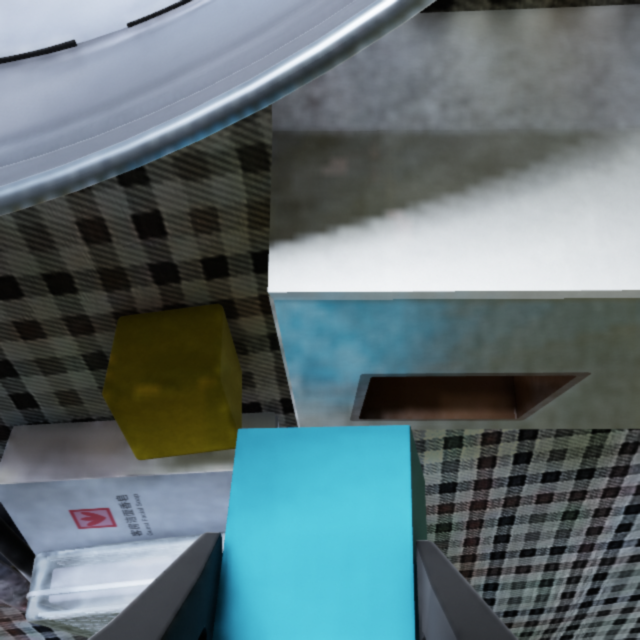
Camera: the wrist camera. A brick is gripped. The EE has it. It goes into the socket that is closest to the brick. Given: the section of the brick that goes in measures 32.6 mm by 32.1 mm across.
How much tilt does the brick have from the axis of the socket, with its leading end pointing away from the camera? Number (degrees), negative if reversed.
10.5

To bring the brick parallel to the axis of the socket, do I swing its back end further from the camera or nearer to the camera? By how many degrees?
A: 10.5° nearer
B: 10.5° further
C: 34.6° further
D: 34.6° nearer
B

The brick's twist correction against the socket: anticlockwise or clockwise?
The twist correction is clockwise.

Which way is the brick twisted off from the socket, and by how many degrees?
Counterclockwise, 13.2°

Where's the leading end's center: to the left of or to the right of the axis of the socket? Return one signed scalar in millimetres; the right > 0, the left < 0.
-23.2

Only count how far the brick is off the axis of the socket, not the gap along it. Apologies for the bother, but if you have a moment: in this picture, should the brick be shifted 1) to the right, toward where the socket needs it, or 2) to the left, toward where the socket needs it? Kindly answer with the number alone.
1

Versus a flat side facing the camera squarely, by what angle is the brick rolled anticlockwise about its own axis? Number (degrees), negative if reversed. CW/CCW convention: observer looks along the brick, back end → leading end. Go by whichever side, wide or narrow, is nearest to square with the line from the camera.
13.1

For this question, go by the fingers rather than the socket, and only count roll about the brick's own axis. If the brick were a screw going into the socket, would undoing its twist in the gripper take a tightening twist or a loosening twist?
It would take a tightening twist of 13.7 degrees.

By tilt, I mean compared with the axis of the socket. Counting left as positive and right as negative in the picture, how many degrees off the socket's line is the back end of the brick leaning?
2.5°

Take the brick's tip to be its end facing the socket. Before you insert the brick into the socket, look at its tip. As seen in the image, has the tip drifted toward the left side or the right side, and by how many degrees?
The right side, 2.5 degrees

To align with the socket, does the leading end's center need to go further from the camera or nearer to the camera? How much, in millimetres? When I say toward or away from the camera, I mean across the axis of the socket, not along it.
Nearer, 1.9 mm

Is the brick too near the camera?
No

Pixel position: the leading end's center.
(337, 455)

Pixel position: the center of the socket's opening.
(453, 400)

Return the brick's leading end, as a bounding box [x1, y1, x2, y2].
[234, 422, 427, 480]

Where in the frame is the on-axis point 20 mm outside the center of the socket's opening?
(461, 505)

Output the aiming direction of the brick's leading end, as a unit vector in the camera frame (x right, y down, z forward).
[0.06, -0.86, 0.51]

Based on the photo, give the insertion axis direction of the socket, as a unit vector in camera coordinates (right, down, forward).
[0.00, -0.94, 0.35]

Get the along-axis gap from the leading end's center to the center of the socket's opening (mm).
10.1 mm

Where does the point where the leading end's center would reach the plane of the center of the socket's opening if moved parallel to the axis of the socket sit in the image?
(337, 405)

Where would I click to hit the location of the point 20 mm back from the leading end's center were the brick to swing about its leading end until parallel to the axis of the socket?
(339, 563)
